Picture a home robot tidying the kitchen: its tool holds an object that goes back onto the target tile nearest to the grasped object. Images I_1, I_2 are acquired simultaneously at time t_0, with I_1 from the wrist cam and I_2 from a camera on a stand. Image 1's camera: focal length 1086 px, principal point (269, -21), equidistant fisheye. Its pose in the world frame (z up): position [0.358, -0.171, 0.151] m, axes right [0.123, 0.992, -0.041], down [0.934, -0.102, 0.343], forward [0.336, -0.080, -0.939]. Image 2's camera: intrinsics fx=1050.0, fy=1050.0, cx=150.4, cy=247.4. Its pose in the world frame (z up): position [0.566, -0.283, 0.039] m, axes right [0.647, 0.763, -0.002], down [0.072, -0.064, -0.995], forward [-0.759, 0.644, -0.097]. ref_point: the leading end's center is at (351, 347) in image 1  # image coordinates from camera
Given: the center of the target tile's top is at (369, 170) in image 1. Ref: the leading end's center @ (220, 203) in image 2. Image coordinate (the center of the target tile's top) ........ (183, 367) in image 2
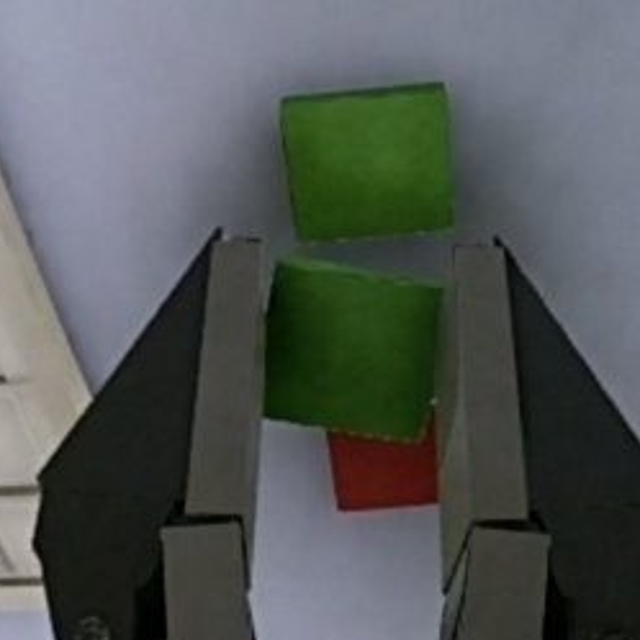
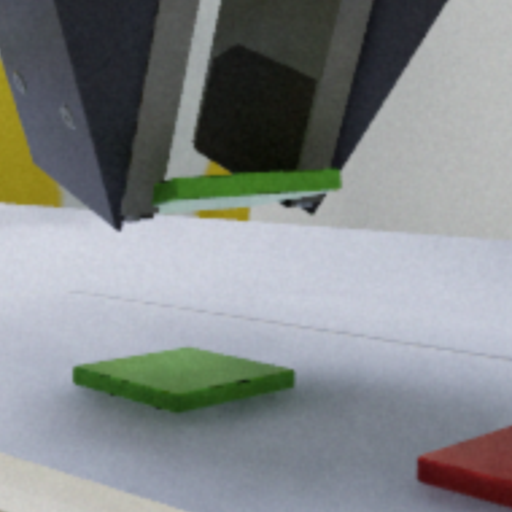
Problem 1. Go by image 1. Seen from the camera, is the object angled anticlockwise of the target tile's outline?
No
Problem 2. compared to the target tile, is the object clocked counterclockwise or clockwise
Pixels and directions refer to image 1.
clockwise
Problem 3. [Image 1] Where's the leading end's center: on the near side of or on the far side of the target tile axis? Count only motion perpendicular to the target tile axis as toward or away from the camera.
far side
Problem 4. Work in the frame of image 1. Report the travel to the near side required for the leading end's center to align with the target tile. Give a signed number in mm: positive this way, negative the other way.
13.3
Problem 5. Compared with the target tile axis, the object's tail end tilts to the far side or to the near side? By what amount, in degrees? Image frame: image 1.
8.6° to the near side
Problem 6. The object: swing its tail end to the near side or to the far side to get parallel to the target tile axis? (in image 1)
far side
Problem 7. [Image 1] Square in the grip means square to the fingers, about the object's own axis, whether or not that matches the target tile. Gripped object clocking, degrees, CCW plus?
-9.5°
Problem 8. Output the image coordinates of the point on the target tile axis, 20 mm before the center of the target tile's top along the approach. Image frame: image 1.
(375, 241)
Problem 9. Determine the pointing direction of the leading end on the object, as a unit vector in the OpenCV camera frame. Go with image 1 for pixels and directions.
[0.05, -0.20, 0.98]
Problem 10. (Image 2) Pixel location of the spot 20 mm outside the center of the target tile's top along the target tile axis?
(183, 243)
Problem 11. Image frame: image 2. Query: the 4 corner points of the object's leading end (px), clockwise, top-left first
(106, 217), (177, 200), (344, 189), (254, 206)
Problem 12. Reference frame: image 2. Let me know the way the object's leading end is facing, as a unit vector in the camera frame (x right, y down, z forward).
[0.10, 1.00, -0.02]
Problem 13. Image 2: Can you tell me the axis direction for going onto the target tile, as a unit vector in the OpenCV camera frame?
[0.00, 1.00, 0.10]
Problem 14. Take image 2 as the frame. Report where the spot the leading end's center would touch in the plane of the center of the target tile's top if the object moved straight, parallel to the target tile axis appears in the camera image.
(219, 386)
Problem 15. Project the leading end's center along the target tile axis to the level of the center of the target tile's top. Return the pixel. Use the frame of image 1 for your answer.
(347, 242)
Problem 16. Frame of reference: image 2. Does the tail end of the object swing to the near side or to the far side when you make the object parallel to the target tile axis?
near side
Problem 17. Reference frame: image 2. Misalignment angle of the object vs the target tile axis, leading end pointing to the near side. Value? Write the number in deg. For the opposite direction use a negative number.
6.5
